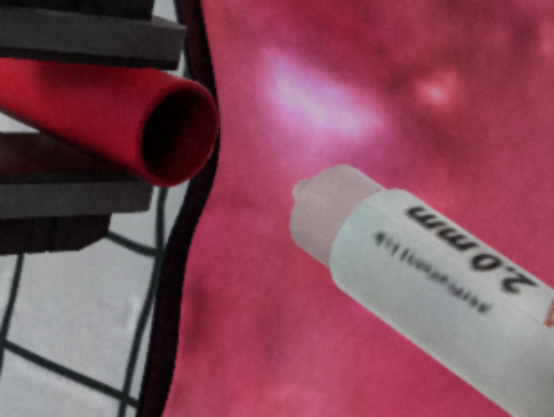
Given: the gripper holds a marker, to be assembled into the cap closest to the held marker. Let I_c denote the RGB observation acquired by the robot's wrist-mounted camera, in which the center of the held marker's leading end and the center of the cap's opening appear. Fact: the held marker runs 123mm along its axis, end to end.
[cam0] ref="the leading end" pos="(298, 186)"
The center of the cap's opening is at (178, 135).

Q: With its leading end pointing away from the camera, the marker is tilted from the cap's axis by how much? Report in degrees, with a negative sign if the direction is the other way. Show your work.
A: If it were straight, the marker would be seen about 50° from end-on
It's seen about 50° from end-on
Its tail end leans 50 - 50 = 0°
So: 0

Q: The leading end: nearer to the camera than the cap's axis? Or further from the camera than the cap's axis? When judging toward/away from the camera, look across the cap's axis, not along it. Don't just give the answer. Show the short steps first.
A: Leading end at (298, 186), cap at (178, 135)
Gap along the axis ≈ 32.6 mm
Pushed straight in, it lands at (133, 121)
Its miss has a component of 46.7 px nearer to the camera
Scale that way ≈ 5.02 px/mm
Offset = 46.7 / 5.02 = 9.3 mm
So: Nearer

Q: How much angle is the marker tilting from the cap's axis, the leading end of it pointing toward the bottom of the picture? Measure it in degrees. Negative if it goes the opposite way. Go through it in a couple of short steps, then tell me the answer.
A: Leading end at (298, 186)
30 mm back along its center line: (451, 294)
If it were straight, that would be at (472, 255)
The difference has a component of 43.8 px toward the bottom of the picture
At about 8.11 px/mm, that's 43.8 / 8.11 = 5.4 mm
Its tail end leans asin(5.4 / 30) = 10° that way, so its leading end points toward the top of the picture
So: -10

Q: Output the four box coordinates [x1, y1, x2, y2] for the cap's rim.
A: [142, 89, 214, 180]

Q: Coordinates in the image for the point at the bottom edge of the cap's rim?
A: (160, 179)

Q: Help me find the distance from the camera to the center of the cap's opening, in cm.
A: 26.4 cm

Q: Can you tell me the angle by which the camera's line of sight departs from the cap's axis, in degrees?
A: 46
